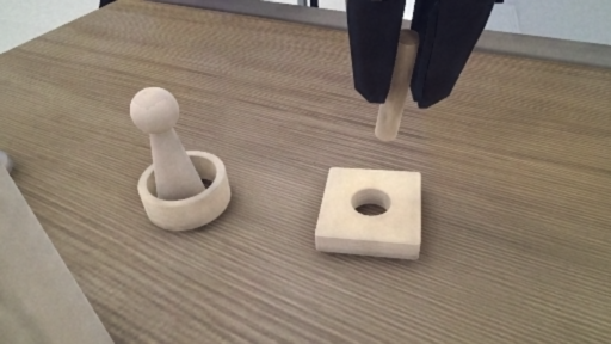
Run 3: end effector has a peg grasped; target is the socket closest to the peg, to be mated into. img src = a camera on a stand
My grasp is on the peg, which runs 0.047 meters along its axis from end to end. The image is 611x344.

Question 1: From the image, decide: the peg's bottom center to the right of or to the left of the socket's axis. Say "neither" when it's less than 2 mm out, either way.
right
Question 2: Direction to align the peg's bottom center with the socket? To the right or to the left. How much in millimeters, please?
left, 4.8 mm
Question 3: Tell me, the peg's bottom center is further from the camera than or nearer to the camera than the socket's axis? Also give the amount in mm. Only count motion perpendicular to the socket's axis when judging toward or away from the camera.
further, 5.5 mm
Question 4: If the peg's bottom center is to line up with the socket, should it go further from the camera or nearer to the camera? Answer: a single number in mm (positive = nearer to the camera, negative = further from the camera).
5.5
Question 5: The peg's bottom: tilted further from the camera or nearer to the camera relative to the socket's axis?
further
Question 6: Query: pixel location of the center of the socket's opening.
[371, 200]
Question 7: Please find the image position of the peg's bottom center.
[385, 134]
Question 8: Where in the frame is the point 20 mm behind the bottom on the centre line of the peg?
[394, 97]
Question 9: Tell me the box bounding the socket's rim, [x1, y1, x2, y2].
[351, 187, 391, 214]
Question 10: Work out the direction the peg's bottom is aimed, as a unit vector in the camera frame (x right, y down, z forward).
[-0.02, 0.62, 0.78]
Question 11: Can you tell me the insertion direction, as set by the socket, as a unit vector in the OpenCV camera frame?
[0.07, 0.77, 0.64]
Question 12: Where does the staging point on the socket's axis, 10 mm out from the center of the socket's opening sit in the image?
[371, 183]
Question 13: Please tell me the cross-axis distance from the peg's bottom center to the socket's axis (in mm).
7.3 mm
